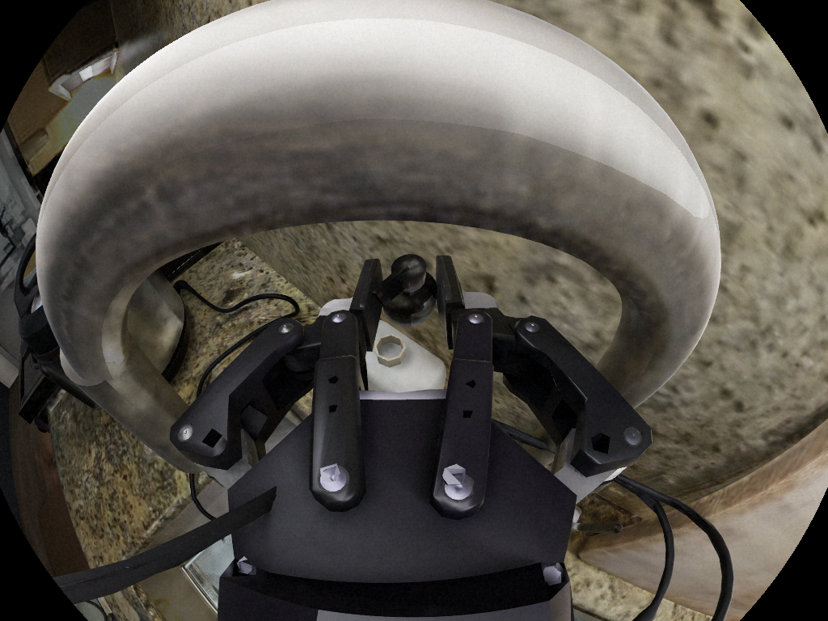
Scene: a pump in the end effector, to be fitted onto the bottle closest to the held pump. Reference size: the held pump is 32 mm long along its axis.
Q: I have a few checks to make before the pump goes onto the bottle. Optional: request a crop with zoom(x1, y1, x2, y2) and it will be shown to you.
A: zoom(310, 220, 500, 410)
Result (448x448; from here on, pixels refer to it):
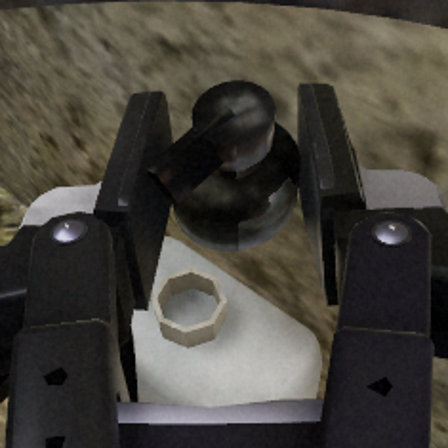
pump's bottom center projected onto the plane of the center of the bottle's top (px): (239, 319)
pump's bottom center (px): (235, 198)
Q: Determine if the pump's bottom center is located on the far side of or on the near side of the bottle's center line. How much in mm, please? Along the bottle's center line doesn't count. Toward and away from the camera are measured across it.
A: near side, 7.5 mm
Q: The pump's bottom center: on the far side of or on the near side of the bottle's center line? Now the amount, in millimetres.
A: near side, 7.5 mm
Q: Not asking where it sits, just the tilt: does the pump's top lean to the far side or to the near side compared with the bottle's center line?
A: near side
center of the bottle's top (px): (188, 299)
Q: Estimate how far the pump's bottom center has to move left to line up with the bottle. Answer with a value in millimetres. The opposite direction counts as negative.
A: 12.7
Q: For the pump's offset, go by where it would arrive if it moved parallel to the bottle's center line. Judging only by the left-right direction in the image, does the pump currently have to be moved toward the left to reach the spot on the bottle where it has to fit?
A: Yes
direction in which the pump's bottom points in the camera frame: [0.00, 0.46, 0.89]
